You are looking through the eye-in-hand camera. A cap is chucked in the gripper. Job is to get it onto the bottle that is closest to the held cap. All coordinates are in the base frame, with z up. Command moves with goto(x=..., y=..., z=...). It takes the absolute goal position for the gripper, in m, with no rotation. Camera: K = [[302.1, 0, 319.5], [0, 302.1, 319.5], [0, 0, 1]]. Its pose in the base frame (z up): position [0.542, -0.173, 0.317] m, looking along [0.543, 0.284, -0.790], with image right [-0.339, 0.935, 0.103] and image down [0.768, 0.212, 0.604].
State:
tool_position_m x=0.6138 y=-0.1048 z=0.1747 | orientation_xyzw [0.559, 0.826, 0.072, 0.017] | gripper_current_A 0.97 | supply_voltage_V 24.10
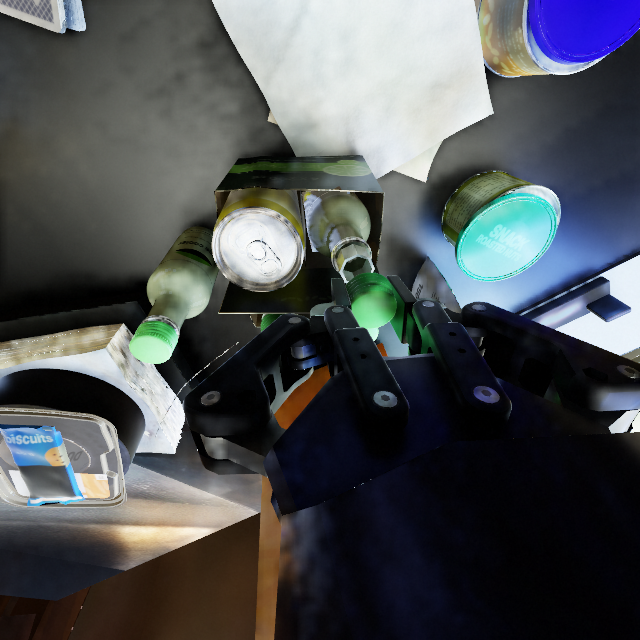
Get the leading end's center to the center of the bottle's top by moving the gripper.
goto(x=0.6123, y=-0.1067, z=0.1554)
